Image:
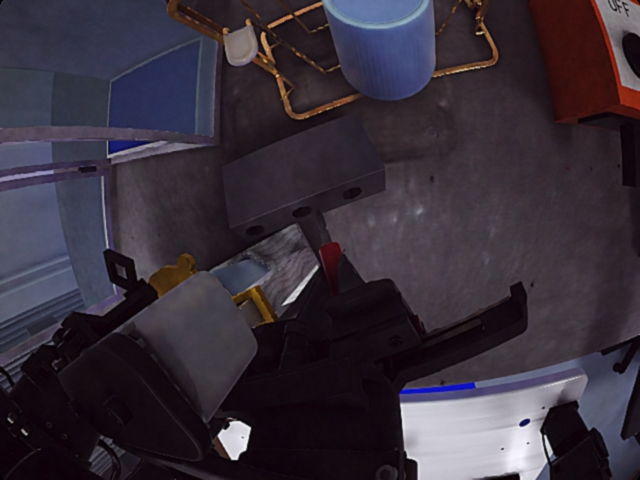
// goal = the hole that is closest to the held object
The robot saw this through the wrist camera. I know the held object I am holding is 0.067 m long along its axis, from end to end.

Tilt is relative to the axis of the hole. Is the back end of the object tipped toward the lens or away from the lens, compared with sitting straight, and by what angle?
Toward the lens, 6°
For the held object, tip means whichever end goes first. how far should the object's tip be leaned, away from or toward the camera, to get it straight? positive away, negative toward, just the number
-6°
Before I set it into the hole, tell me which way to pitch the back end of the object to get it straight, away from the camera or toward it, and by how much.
Away from the camera by 6°
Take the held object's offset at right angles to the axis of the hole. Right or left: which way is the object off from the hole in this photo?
It's off to the right.
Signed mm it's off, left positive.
-11.4 mm
